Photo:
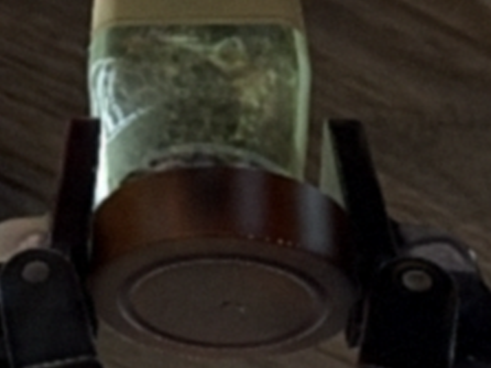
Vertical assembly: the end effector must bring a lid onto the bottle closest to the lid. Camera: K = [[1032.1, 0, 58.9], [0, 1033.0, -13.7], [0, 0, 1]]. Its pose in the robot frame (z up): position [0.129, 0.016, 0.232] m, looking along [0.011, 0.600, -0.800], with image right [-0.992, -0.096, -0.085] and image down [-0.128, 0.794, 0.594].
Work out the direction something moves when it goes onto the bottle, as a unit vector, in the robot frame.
[0.00, 0.00, -1.00]
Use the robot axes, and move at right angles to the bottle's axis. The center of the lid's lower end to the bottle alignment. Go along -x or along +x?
+x
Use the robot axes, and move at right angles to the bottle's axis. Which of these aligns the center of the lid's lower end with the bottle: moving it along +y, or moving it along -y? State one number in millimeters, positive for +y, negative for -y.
8.3
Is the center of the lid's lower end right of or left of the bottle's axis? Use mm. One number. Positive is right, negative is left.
3.1
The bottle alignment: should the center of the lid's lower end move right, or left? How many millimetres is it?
left, 3.1 mm
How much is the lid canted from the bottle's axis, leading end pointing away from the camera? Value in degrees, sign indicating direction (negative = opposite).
-10
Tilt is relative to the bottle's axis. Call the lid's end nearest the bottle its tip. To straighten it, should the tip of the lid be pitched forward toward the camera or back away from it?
The tip should be pitched back away from the camera.
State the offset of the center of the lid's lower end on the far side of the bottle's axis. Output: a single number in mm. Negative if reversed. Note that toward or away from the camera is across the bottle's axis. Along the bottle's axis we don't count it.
-7.8
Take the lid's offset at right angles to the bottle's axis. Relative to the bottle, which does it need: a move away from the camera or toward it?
away
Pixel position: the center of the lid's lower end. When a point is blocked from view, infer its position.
(219, 238)
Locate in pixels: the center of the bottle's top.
(201, 217)
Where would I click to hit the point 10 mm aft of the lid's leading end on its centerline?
(221, 292)
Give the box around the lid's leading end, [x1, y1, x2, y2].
[89, 164, 355, 299]
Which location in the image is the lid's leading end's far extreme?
(221, 299)
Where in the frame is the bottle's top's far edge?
(204, 284)
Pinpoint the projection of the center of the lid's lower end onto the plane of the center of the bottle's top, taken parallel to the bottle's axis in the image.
(217, 188)
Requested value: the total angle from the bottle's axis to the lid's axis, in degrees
11 deg
